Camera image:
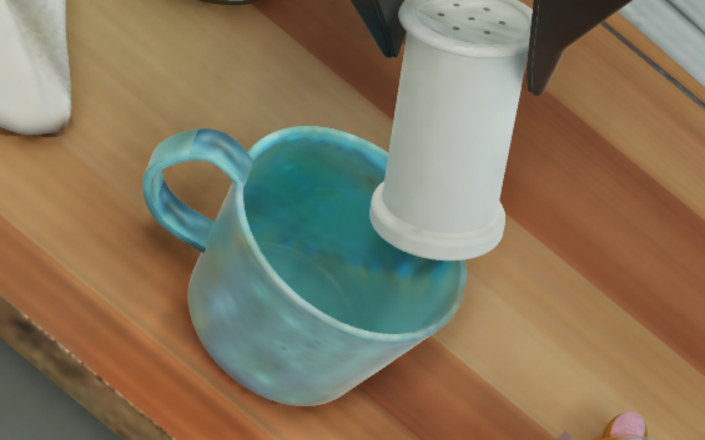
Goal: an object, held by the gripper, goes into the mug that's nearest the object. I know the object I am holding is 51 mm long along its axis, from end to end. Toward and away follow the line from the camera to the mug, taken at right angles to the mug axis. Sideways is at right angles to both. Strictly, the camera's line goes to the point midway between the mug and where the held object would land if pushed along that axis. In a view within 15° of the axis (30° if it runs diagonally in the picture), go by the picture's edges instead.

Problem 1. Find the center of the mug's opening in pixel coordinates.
(355, 228)
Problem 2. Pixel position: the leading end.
(435, 224)
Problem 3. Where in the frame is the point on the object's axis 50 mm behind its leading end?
(471, 20)
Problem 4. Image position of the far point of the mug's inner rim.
(407, 170)
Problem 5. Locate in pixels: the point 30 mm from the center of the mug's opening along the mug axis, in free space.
(423, 147)
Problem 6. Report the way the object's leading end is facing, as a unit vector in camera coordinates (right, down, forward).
[-0.12, 0.84, 0.52]
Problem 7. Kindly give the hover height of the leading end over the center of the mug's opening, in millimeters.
15 mm
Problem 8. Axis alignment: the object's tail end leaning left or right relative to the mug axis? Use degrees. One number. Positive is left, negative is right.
26
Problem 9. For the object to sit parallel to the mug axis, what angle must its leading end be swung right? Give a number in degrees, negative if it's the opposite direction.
-26
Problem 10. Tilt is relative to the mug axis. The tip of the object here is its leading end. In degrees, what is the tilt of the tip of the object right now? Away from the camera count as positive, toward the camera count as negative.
-4°
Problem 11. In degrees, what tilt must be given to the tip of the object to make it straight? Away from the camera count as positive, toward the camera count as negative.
+4°
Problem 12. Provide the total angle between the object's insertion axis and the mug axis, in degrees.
27 degrees
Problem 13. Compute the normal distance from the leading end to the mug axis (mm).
13 mm
